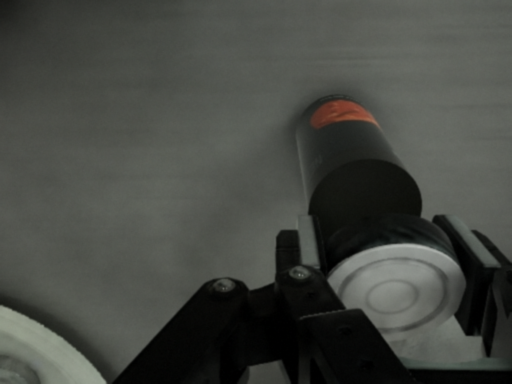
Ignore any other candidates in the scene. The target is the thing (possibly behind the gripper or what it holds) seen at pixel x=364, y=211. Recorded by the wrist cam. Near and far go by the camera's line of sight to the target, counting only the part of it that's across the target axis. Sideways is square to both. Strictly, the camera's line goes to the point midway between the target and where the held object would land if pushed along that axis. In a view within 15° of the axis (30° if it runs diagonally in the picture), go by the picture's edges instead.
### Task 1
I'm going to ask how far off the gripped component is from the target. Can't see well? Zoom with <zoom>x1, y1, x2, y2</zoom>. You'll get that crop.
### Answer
<zoom>242, 114, 512, 384</zoom>
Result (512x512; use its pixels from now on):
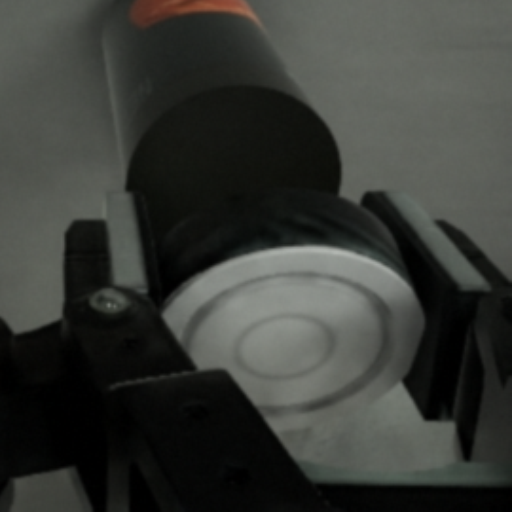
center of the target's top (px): (233, 184)
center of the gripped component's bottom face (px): (268, 285)
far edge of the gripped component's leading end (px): (299, 361)
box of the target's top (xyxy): [125, 84, 341, 275]
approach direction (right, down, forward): [0.02, -0.43, 0.90]
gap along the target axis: 31.0 mm
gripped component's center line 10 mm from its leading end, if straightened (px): (282, 322)
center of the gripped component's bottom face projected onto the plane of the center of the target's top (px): (233, 192)
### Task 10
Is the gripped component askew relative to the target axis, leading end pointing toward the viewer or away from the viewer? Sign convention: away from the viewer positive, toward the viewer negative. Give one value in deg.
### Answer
-11
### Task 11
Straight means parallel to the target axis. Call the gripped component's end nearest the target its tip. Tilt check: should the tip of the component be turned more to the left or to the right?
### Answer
left
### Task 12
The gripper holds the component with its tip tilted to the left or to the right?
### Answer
The tip is tilted to the right.
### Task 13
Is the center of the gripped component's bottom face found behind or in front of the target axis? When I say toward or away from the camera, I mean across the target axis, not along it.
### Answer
behind
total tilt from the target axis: 12 deg
